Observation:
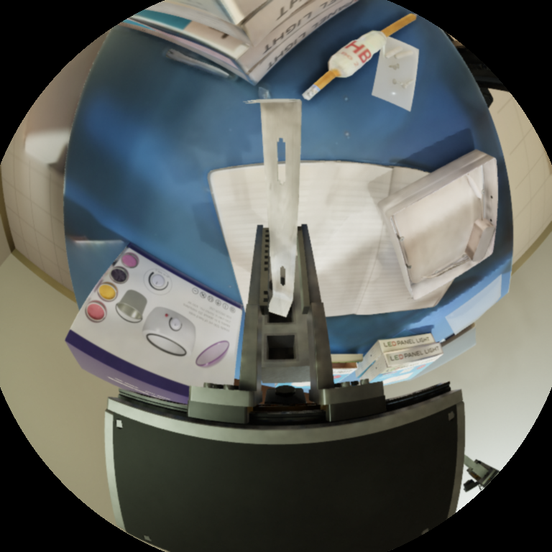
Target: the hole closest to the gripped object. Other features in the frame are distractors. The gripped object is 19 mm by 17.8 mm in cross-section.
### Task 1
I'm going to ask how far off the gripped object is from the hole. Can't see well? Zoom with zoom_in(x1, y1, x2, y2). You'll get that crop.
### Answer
zoom_in(220, 240, 320, 340)
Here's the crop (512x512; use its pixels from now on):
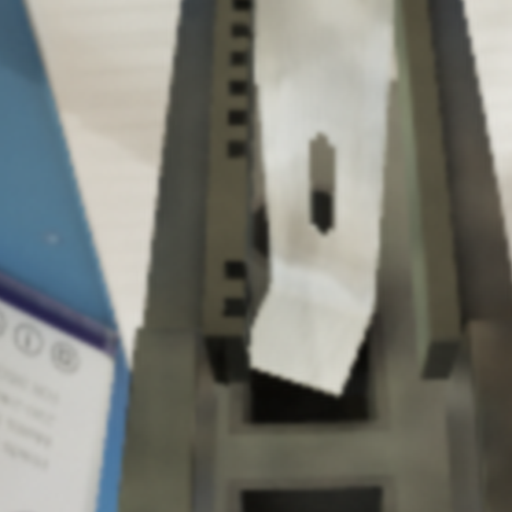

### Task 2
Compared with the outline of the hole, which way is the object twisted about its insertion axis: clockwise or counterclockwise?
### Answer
It's twisted clockwise.

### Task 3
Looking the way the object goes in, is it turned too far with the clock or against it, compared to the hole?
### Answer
With it

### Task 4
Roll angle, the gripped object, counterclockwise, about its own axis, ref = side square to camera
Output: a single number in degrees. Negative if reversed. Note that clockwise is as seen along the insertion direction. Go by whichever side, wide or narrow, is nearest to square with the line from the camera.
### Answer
-22

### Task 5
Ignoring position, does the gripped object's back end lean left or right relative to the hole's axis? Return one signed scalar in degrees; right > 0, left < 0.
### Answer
0

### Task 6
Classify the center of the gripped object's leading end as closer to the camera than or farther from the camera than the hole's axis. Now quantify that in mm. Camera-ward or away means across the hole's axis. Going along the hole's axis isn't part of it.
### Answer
farther, 3 mm

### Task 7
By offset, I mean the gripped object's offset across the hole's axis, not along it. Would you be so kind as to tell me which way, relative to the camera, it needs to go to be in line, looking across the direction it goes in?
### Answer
Toward the camera

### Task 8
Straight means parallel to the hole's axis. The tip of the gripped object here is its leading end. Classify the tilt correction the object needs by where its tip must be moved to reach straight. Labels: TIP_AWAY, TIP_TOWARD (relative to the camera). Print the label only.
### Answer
TIP_TOWARD

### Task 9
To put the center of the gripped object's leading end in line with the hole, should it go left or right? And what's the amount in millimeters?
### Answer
0 mm
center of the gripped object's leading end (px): [306, 336]
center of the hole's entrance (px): [308, 371]
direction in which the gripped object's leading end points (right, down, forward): [0.03, 0.62, 0.78]
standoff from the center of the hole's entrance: 7 mm
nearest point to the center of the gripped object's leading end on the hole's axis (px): [308, 348]
